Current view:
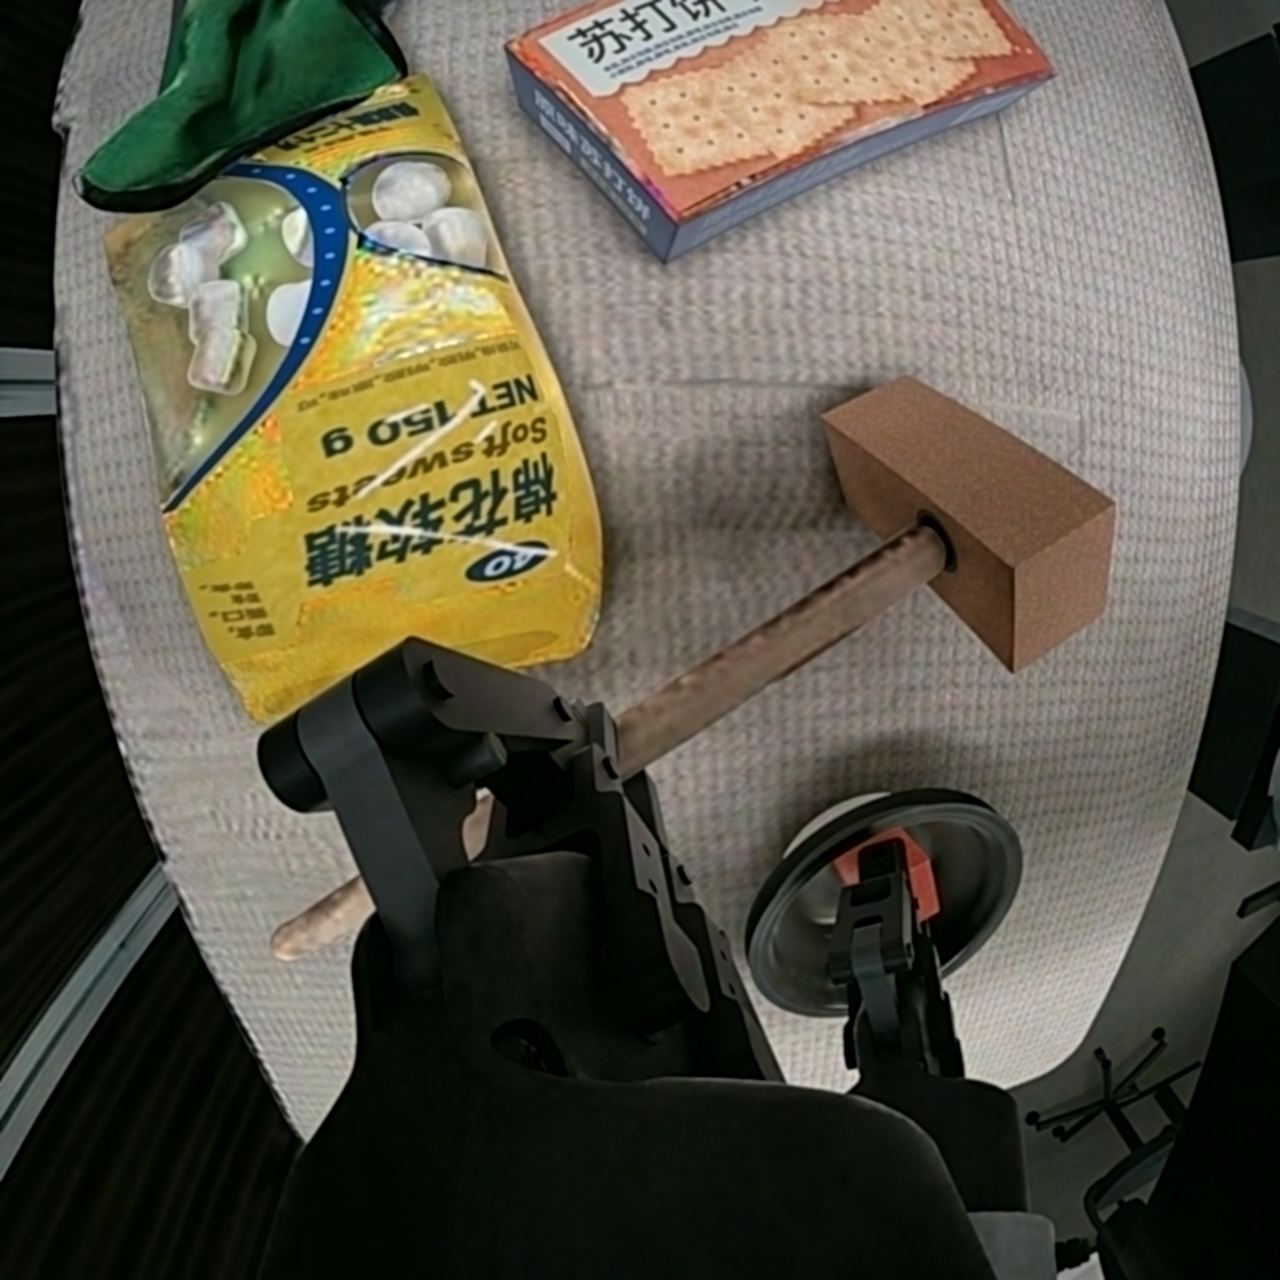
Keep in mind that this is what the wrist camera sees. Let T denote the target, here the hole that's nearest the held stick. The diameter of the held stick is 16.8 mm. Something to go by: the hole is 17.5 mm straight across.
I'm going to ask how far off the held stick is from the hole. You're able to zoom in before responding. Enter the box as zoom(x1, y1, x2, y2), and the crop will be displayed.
zoom(700, 430, 950, 680)
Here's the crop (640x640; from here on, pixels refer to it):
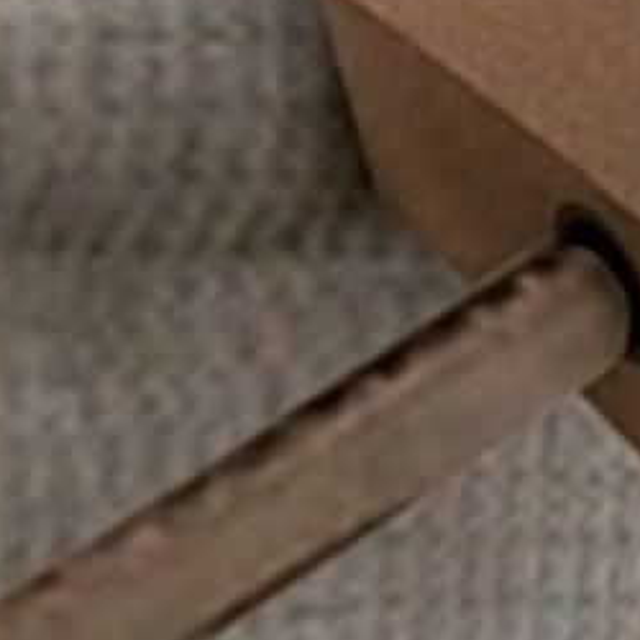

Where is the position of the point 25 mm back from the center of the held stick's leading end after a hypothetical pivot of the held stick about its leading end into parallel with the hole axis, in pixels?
(424, 386)

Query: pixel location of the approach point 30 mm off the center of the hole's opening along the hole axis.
(398, 400)

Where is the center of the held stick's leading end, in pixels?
(596, 290)

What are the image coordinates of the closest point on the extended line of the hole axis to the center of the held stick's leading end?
(597, 289)

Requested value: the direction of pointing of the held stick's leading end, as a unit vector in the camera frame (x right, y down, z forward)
[0.85, -0.53, 0.08]

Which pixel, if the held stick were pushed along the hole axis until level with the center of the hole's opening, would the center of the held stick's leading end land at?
(604, 285)

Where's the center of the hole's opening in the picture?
(605, 284)

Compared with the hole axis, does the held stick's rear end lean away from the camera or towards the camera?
towards

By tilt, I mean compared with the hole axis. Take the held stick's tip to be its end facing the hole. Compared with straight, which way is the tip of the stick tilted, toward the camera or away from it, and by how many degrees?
Away from the camera, 9°
